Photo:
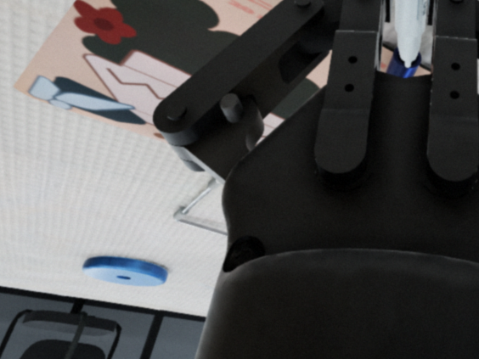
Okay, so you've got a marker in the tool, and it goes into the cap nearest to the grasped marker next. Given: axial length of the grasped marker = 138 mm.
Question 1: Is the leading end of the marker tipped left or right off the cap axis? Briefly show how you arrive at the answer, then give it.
Leading end at (407, 65)
30 mm back along its center line: (410, 21)
If it were straight, that would be at (425, 27)
The difference has a component of 16.4 px left
At about 2.24 px/mm, that's 16.4 / 2.24 = 7.3 mm
Its back end leans asin(7.3 / 30) = 14° that way, so its leading end points right
Final answer: right

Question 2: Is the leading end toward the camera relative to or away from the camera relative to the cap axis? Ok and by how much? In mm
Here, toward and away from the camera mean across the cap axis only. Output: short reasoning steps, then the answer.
Leading end at (407, 65), cap at (407, 55)
Gap along the axis ≈ 3.1 mm
Pushed straight in, it lands at (406, 68)
Its miss has a component of 12.6 px toward the camera
Scale that way ≈ 1.56 px/mm
Offset = 12.6 / 1.56 = 8.1 mm
Final answer: toward, 8.1 mm
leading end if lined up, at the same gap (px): (409, 52)
